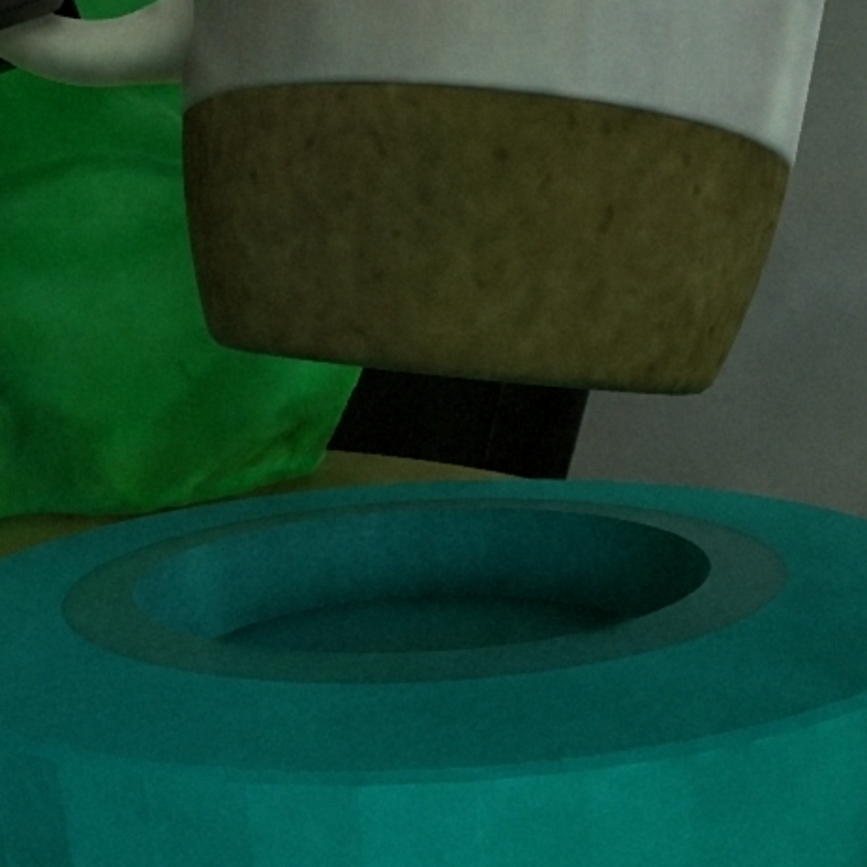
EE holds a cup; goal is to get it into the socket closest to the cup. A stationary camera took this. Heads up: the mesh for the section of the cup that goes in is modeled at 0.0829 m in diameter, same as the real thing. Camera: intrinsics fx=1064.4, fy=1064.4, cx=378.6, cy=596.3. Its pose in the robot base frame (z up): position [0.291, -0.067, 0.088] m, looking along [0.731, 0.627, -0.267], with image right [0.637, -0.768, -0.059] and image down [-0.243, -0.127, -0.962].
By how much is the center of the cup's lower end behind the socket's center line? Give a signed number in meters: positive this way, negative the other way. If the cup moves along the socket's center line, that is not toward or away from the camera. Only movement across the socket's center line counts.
0.0104
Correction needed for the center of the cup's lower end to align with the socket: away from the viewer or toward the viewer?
Toward
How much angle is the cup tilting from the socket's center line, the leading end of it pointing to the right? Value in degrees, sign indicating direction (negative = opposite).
-9
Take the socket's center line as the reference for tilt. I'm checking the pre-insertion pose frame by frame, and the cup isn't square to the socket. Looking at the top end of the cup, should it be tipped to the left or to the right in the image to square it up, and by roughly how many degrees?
To the left, about 9°
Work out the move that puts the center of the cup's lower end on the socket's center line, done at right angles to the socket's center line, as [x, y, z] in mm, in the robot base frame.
[-12.6, -0.6, 0.0]
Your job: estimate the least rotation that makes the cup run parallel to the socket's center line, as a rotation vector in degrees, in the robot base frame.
[-6, -7, 0]
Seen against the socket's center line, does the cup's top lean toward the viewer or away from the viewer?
Away
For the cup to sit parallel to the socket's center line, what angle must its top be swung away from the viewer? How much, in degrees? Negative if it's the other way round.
-2
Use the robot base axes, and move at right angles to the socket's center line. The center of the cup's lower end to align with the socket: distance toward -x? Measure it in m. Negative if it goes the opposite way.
0.0126
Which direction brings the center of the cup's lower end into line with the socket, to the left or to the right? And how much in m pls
Left, 0.0071 m
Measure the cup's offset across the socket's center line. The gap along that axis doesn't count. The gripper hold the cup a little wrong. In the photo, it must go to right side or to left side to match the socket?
Left side
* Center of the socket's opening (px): (418, 562)
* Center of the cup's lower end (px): (456, 370)
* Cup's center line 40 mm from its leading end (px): (488, 87)
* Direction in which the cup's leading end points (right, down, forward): [-0.10, 0.97, 0.24]
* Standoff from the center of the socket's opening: 0.0274 m
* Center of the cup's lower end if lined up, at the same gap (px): (408, 377)
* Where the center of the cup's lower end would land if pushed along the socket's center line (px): (463, 545)
